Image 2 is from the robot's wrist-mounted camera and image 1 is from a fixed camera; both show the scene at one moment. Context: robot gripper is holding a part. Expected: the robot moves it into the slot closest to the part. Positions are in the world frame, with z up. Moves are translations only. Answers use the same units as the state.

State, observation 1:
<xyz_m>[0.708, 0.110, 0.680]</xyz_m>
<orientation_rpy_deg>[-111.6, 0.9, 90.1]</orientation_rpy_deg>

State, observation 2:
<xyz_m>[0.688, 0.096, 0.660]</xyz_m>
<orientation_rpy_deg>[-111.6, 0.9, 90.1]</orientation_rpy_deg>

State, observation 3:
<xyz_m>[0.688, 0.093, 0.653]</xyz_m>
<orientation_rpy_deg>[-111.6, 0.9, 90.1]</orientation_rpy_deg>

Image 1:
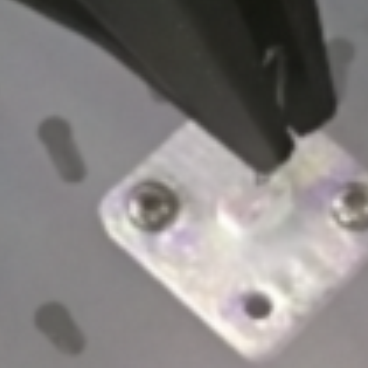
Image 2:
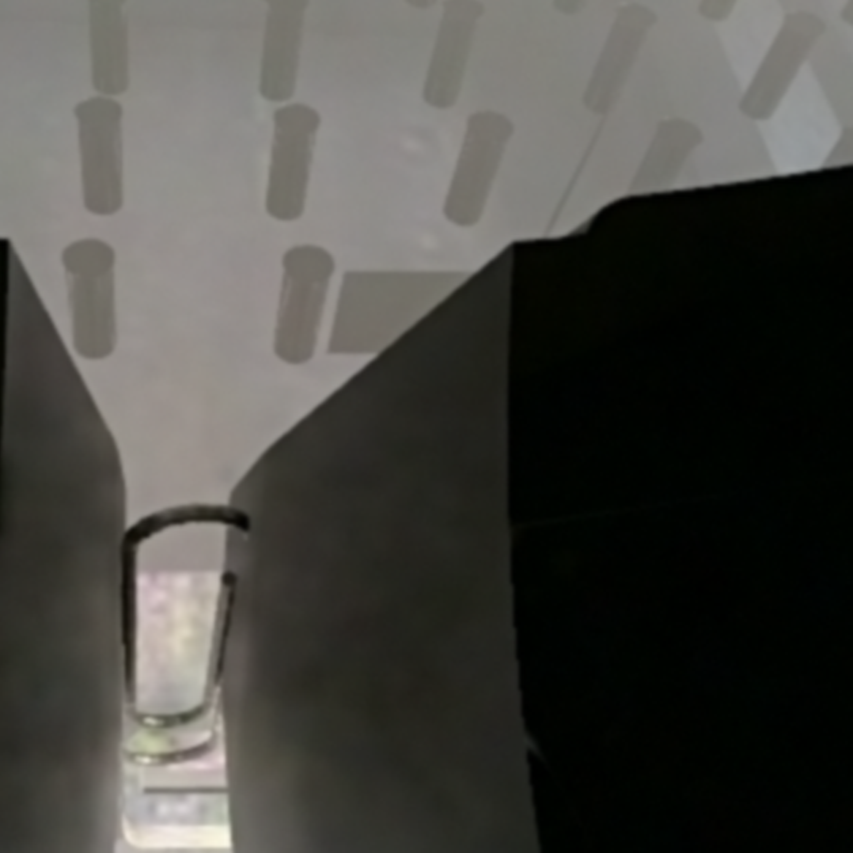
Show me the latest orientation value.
[-111.6, 0.9, 90.1]

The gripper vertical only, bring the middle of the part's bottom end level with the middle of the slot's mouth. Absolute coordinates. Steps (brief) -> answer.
Now at [0.688, 0.093, 0.653]
Move by [0.000, 0.000, -0.002]
x: 0.688 + 0.000 = 0.688
y: 0.093 + 0.000 = 0.093
z: 0.653 - 0.002 = 0.651
Answer: [0.688, 0.093, 0.651]

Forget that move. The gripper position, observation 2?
[0.688, 0.096, 0.660]

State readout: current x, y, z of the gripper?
[0.688, 0.093, 0.653]

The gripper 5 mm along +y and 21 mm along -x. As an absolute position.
[0.667, 0.098, 0.653]
